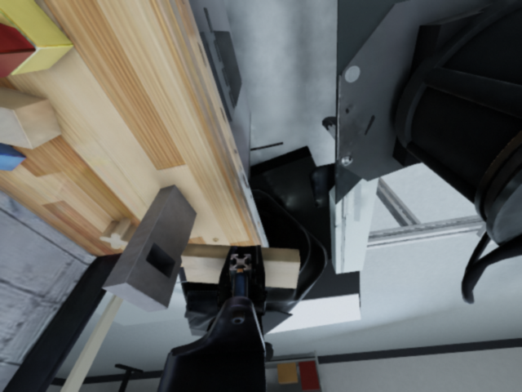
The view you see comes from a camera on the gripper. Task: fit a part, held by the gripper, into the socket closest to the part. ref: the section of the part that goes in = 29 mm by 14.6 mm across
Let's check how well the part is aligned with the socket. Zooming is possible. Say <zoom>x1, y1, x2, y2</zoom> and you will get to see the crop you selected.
<zoom>110, 160, 320, 370</zoom>
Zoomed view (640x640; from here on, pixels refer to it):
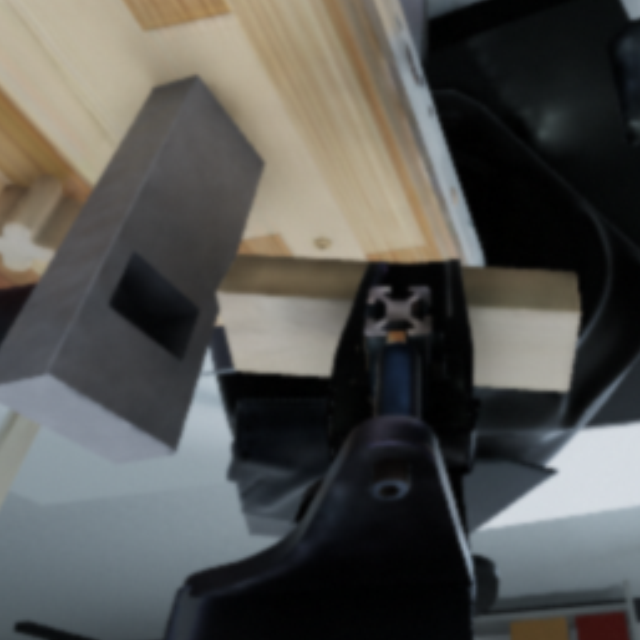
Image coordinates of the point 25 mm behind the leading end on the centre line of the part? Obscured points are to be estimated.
(327, 319)
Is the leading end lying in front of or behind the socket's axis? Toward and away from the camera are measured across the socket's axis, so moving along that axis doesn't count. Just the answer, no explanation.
behind
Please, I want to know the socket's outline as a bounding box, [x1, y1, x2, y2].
[108, 250, 199, 362]
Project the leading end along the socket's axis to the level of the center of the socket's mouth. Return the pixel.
(165, 327)
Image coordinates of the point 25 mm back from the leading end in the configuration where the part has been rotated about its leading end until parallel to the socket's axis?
(320, 294)
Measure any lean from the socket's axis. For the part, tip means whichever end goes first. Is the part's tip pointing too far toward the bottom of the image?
No
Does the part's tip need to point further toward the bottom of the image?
Yes
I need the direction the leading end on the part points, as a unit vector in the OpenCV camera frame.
[-1.00, -0.05, 0.07]
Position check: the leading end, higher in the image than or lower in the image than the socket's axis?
lower
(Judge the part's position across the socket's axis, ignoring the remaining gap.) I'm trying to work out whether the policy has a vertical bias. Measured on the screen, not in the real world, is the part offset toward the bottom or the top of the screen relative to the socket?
Bottom
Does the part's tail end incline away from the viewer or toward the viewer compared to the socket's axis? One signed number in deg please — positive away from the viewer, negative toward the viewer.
10
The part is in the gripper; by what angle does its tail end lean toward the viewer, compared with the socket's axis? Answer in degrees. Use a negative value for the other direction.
-10
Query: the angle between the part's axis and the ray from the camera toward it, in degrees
67
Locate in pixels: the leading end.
(235, 312)
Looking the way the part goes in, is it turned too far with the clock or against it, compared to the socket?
With it
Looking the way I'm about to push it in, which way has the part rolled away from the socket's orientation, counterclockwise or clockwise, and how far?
Clockwise, 13°.
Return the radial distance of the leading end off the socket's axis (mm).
6
